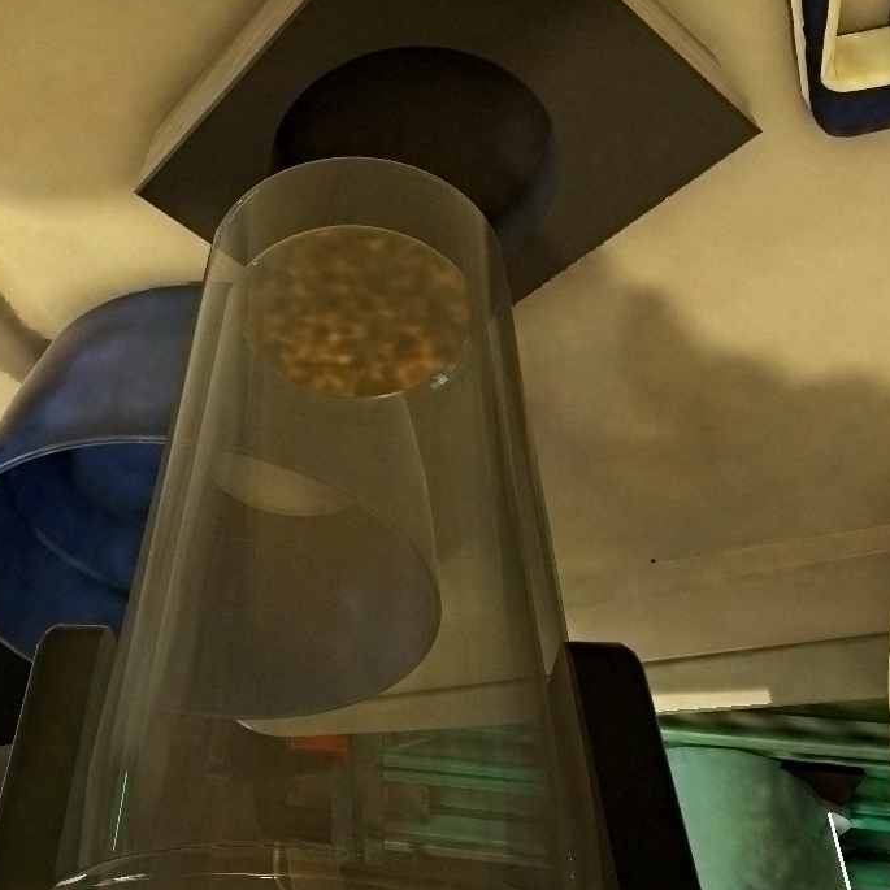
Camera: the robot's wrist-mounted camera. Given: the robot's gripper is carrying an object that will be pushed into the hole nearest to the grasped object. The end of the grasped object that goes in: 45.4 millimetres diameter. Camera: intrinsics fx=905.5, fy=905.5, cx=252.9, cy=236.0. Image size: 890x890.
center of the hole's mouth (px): [411, 177]
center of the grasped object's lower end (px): [353, 272]
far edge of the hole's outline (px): [408, 285]
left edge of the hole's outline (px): [269, 177]
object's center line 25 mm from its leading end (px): [349, 392]
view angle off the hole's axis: 34°
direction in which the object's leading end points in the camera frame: [0.11, -0.61, 0.78]
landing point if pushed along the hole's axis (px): [356, 208]
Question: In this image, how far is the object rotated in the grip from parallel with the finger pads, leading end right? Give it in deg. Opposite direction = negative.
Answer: +2
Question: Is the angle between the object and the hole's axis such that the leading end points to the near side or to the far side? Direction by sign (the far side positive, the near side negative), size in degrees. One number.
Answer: 0
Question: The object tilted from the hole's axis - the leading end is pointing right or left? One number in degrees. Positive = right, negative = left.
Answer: 0
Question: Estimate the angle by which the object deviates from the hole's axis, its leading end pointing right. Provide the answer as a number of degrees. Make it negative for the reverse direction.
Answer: 0
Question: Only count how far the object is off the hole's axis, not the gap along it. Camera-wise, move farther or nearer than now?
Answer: Nearer
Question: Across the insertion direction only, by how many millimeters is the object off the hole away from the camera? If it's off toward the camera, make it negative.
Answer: +6.4 mm
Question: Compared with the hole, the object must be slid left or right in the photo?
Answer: Right
